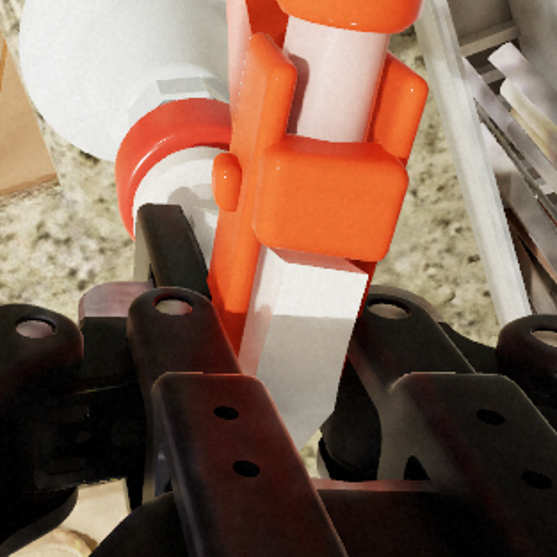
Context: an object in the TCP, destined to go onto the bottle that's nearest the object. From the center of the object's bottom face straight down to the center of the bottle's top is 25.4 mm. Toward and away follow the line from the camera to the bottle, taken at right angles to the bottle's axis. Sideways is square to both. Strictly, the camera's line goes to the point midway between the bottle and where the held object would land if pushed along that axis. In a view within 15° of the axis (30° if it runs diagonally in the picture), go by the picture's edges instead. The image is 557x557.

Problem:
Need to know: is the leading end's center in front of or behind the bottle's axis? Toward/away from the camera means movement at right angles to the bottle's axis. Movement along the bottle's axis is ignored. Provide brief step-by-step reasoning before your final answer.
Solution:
Leading end at (192, 169), bottle at (185, 143)
Gap along the axis ≈ 25.4 mm
Pushed straight on, it lands at (176, 127)
Its miss has a component of 17.9 px toward the viewer
Scale that way ≈ 3.87 px/mm
Offset = 17.9 / 3.87 = 4.6 mm
Answer: In front

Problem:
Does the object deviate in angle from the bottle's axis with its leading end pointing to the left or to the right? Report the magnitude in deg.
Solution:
Right, 1°

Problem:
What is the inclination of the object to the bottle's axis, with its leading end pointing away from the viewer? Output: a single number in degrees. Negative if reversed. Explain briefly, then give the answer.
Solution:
If it were straight, the object would be seen about 25° from end-on
It's seen about 27° from end-on
Its tail end leans 27 - 25 = 2° away from the viewer, so its leading end points toward the viewer
Answer: -2

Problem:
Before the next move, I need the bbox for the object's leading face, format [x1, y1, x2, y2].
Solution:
[114, 97, 270, 237]

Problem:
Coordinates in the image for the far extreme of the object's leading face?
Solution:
(215, 232)

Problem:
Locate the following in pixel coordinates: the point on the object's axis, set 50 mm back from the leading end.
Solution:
(232, 300)
